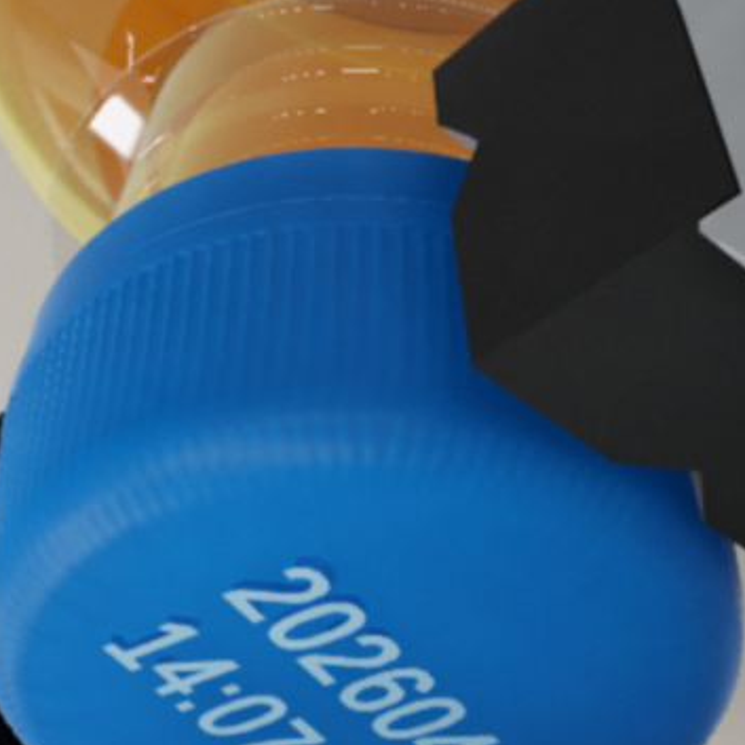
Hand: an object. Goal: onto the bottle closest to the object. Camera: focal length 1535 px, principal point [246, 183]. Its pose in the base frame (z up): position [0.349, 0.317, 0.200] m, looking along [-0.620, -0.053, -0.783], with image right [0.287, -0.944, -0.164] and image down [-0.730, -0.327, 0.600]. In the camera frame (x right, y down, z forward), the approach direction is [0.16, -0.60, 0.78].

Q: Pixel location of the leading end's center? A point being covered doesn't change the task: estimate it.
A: [353, 402]
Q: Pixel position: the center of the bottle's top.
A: [369, 338]
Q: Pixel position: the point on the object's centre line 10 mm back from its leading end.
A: [352, 598]
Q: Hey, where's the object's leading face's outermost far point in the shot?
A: [322, 603]
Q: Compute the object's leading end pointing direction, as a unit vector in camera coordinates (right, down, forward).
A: [0.06, -0.62, 0.78]
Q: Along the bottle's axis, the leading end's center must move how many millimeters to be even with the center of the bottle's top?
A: 4 mm
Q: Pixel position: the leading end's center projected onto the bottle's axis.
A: [359, 408]
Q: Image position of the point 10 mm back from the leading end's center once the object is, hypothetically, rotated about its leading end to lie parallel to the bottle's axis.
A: [323, 592]
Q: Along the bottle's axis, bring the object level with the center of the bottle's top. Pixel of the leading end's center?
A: [363, 333]
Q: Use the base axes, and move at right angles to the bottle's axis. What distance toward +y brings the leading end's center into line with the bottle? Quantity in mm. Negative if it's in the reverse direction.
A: 0
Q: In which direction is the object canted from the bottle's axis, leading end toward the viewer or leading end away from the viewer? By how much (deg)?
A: 0.6 degrees toward
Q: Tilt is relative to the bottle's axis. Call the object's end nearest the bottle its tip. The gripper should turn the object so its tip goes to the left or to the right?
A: So the tip goes to the right.
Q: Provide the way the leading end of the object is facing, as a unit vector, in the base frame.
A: [-0.02, 0.11, -0.99]
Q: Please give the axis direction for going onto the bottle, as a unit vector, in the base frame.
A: [0.00, 0.00, -1.00]
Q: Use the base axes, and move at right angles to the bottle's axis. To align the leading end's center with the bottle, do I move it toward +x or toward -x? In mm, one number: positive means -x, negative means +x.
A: 0
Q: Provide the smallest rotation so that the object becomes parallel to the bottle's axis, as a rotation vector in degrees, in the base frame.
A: [-6, -1, 0]
